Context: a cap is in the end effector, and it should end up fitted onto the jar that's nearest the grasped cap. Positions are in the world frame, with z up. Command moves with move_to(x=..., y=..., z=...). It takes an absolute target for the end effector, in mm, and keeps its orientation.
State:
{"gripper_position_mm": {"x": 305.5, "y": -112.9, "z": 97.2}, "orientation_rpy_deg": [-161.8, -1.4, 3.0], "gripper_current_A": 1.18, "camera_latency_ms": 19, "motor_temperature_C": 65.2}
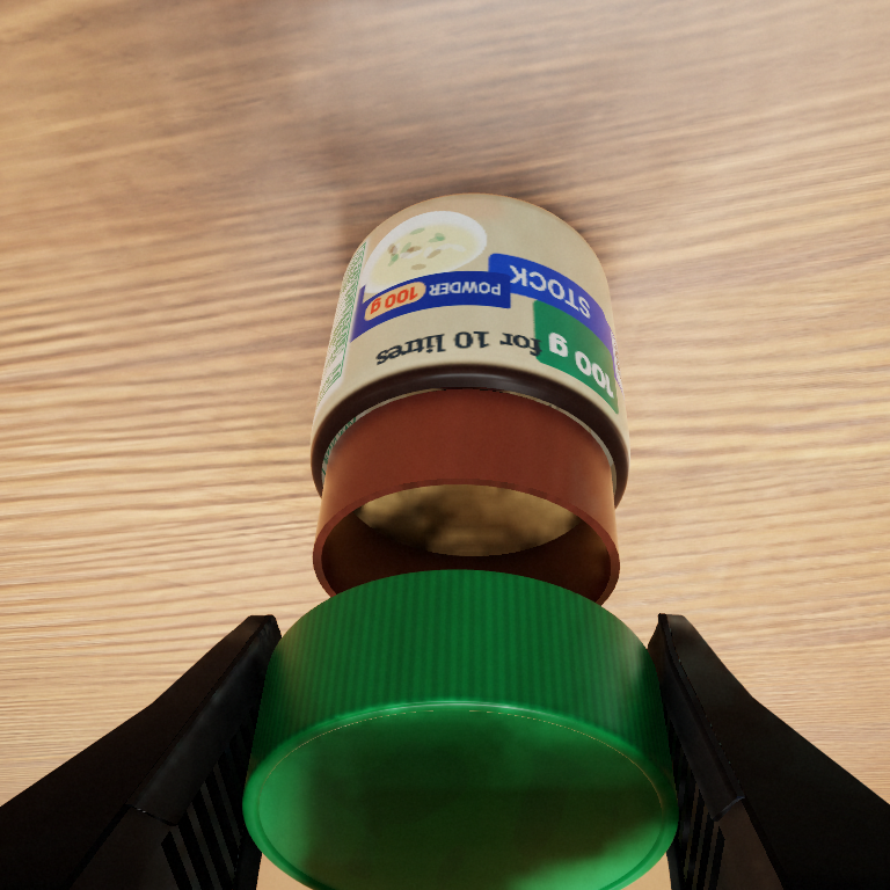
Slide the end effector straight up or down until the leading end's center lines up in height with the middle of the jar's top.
move_to(x=305.5, y=-112.9, z=70.8)
